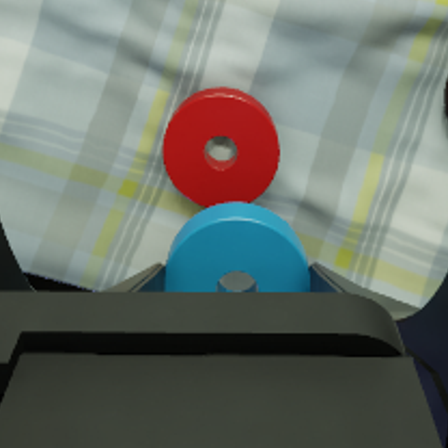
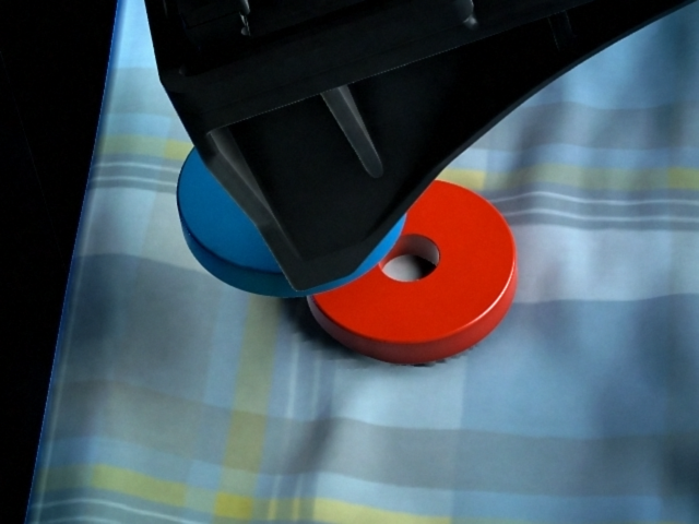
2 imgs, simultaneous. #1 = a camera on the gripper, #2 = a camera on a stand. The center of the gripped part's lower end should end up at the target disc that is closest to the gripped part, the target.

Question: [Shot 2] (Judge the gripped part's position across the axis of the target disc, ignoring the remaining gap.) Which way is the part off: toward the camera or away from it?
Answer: Toward the camera, 7.9 mm.
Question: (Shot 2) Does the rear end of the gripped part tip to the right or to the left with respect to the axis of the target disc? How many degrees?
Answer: right, 1°
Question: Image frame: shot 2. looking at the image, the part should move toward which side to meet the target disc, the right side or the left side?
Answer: the right side
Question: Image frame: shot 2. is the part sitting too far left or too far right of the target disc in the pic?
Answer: too far left
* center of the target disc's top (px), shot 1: (220, 152)
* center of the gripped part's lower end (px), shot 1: (237, 271)
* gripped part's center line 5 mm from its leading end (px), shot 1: (237, 284)
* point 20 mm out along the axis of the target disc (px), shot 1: (218, 184)
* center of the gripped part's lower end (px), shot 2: (294, 209)
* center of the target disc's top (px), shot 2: (408, 257)
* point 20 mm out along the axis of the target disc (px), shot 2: (401, 194)
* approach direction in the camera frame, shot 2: [0.09, 0.63, 0.77]
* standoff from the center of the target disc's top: 29.4 mm
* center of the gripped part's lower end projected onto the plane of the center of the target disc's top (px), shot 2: (310, 300)
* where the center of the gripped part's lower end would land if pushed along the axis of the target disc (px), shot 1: (237, 210)
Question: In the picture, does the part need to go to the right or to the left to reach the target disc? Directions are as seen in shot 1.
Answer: It needs to go to the left.
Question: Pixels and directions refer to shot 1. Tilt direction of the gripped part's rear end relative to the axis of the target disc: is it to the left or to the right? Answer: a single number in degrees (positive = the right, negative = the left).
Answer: 1
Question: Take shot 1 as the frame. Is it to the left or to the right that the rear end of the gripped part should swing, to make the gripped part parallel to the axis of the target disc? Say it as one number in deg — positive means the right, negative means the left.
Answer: -1
